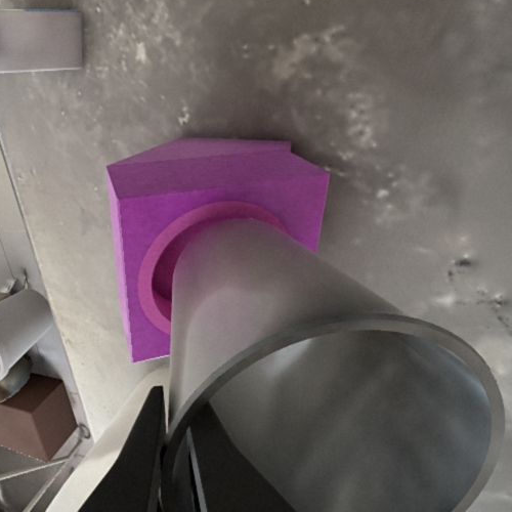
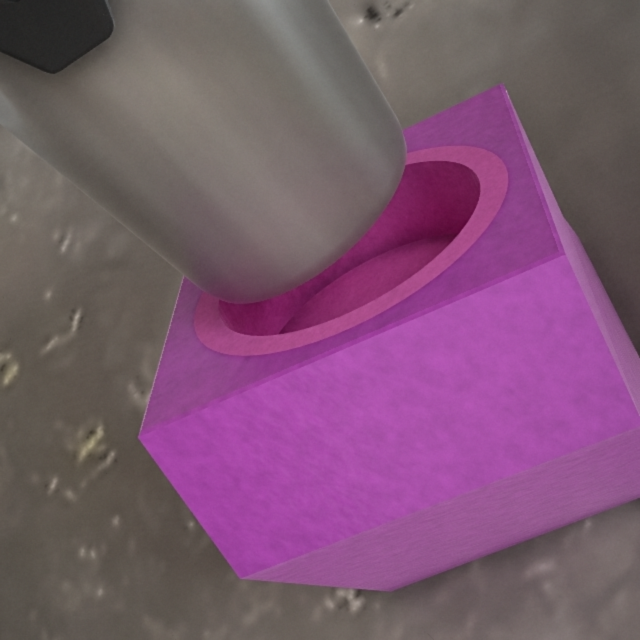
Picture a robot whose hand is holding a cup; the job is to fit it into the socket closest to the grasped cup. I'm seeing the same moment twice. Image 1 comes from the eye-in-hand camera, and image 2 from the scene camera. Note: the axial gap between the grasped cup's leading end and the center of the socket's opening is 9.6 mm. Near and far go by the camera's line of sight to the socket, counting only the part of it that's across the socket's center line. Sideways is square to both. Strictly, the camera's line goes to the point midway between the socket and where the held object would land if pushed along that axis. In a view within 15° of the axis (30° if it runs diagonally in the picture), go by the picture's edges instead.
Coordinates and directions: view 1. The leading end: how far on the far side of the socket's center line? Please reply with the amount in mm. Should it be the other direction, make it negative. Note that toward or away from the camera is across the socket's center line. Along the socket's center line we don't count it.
-3
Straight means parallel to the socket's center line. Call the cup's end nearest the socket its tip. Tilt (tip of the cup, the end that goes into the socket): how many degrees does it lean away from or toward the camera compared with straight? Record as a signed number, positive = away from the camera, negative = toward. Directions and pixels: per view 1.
12°
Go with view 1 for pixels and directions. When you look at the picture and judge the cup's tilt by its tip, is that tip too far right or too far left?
The tip is too far right.
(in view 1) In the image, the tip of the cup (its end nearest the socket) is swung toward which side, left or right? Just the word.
right
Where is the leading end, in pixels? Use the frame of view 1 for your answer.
(235, 275)
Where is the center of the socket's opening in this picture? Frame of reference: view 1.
(218, 276)
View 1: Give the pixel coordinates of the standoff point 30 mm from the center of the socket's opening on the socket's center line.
(243, 315)
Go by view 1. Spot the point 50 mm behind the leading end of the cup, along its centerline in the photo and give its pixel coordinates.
(269, 341)
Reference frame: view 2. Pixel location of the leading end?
(304, 211)
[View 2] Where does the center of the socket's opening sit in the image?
(345, 243)
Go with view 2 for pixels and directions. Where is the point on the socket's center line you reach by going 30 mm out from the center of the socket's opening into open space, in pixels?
(284, 133)
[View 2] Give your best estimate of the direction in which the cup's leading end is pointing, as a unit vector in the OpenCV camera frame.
[0.57, 0.62, 0.54]
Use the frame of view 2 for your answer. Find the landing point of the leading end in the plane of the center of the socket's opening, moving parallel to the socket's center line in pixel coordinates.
(323, 244)
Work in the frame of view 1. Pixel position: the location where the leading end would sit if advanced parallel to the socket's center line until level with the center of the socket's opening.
(227, 264)
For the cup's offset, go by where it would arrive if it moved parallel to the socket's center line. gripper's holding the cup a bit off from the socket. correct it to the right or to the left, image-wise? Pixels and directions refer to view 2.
to the right
